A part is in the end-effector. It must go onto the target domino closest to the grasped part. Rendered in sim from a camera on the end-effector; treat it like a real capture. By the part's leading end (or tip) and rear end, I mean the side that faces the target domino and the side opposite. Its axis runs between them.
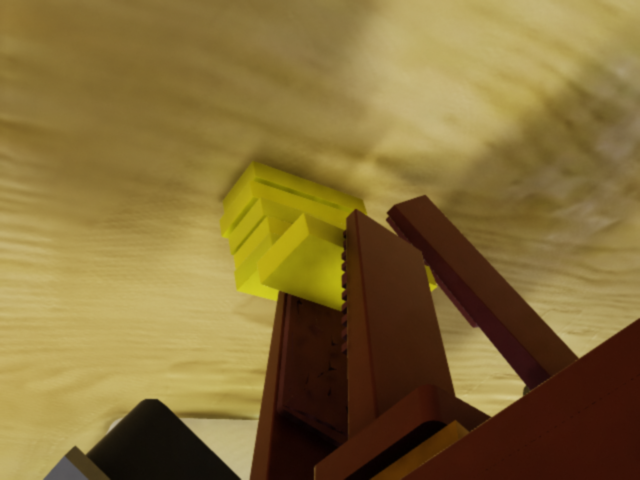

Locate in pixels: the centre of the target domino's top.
(316, 289)
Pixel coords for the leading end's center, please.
(346, 264)
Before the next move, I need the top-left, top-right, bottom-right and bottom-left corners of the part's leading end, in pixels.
(303, 211), (429, 266), (382, 307), (255, 262)
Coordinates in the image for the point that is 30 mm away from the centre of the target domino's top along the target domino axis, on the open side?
(337, 375)
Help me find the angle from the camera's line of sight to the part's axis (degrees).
51°
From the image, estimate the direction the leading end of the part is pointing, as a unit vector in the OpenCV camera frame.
[-0.20, -0.72, 0.67]
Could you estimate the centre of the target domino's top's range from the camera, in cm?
20.3 cm
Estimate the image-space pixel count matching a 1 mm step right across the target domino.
3.3
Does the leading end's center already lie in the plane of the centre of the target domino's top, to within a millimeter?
no
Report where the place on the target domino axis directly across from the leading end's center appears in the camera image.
(324, 320)
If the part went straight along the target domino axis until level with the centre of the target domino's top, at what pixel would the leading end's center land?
(337, 231)
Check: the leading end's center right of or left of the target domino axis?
right
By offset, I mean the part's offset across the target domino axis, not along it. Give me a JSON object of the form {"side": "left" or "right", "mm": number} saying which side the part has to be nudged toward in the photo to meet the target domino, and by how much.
{"side": "left", "mm": 10.1}
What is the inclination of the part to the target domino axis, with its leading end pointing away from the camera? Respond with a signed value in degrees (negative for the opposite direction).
3
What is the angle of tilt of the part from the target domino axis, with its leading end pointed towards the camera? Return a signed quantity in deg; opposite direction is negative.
-3
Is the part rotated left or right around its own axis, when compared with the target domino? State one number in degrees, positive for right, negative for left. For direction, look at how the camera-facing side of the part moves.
3
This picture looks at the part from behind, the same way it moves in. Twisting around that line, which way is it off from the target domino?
Clockwise.
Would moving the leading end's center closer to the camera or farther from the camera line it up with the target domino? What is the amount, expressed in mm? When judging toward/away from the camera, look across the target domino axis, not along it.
farther, 24.6 mm
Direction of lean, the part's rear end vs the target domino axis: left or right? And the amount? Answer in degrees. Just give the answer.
right, 1°
